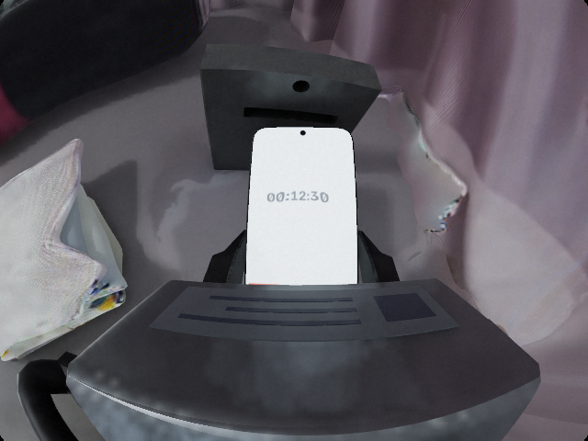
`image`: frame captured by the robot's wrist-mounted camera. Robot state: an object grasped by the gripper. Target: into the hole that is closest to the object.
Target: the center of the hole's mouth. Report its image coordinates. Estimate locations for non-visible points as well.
(291, 115)

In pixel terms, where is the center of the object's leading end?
(302, 128)

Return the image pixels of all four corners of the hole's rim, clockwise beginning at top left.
(243, 107), (339, 116), (334, 124), (242, 116)

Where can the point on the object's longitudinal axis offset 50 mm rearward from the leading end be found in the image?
(302, 196)

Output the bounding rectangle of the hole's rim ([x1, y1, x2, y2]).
[242, 107, 339, 124]

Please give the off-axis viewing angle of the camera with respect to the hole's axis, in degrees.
50 degrees

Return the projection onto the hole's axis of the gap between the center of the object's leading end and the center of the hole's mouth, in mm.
16.4 mm

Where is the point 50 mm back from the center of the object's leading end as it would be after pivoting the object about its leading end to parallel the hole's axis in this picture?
(307, 193)

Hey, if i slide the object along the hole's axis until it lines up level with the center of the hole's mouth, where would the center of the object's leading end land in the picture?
(301, 111)

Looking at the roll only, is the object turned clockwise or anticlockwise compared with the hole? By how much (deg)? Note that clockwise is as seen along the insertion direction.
Anticlockwise, 14 degrees

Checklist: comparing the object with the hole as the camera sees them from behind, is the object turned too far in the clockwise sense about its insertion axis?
No

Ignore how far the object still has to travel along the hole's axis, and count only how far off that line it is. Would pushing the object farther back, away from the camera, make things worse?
No

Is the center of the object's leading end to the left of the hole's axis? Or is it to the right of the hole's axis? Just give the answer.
Right

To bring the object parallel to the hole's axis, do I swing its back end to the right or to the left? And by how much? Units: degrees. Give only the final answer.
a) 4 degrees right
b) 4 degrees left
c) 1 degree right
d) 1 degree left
a

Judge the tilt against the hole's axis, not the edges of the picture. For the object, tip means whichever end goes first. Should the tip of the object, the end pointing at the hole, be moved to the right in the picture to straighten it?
No

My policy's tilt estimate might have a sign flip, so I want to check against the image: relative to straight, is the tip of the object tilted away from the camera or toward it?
The tip is tilted toward the camera.
